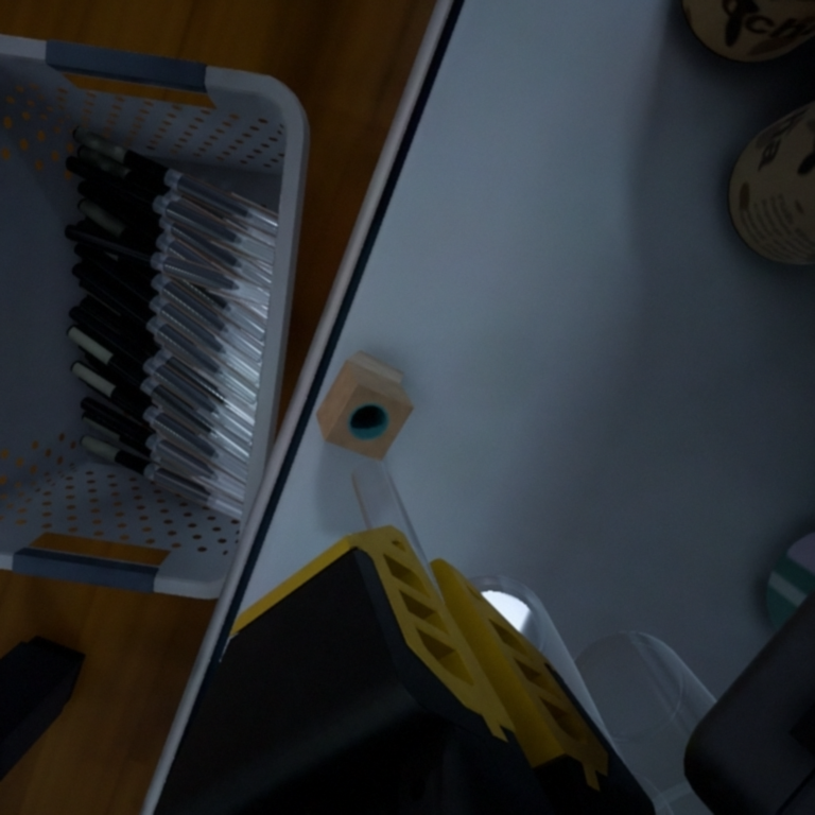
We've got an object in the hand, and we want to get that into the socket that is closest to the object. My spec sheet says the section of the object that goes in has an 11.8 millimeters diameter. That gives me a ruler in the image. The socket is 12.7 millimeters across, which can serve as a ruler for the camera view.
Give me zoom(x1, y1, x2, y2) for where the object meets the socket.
zoom(250, 370, 470, 590)
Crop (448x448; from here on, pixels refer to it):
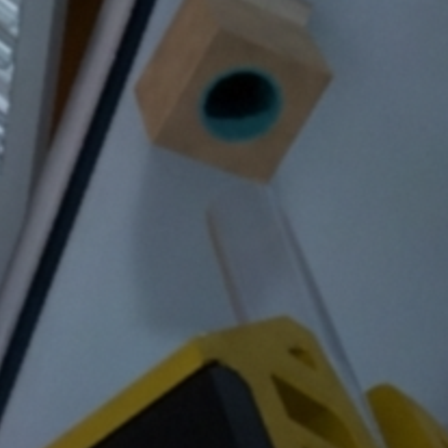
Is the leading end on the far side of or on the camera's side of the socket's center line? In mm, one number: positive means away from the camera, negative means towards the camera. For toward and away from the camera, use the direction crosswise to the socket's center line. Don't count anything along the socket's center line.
0.7
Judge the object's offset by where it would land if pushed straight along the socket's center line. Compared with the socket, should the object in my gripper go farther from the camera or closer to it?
It should go closer to the camera.
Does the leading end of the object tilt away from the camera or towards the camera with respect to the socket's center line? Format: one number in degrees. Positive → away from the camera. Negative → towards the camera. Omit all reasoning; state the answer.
4
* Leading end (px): (242, 208)
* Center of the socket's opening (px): (241, 105)
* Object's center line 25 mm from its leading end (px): (276, 300)
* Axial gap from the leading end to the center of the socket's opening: 26.6 mm
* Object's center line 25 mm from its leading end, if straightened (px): (281, 309)
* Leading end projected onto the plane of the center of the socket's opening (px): (208, 122)
